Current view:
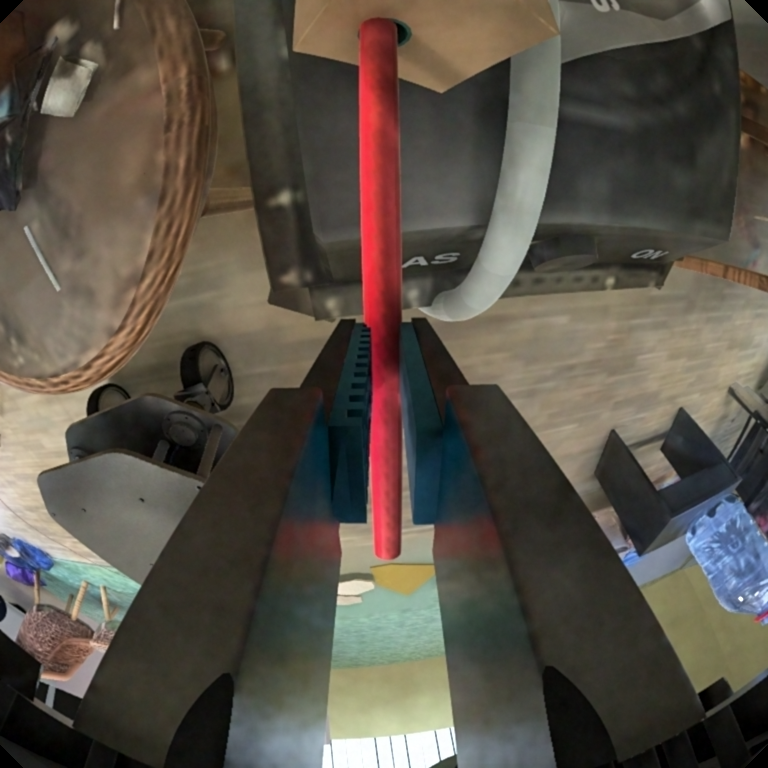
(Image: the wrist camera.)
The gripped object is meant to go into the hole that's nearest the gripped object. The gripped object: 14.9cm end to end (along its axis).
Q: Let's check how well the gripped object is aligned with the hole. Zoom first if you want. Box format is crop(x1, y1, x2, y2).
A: crop(320, 0, 450, 130)
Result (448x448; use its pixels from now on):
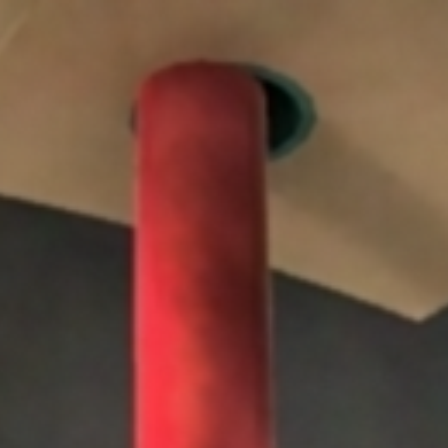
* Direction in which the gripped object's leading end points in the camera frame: [-0.02, -0.97, -0.24]
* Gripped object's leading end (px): (200, 97)

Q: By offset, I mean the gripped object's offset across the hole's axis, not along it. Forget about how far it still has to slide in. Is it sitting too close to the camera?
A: Yes
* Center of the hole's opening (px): (222, 118)

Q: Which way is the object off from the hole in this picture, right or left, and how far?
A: Left, 1.6 mm

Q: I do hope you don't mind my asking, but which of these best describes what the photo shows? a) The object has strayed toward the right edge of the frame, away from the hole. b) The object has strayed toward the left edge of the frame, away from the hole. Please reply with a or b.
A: b
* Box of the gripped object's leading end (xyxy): [136, 59, 265, 132]
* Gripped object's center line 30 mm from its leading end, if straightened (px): (222, 381)
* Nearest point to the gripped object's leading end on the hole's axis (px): (223, 123)
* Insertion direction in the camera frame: [-0.05, -0.97, -0.22]

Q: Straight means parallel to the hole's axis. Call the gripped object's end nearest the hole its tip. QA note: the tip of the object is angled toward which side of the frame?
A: Right

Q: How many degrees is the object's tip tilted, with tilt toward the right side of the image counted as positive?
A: 2°
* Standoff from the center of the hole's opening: 0.5 mm
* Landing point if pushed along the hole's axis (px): (200, 93)
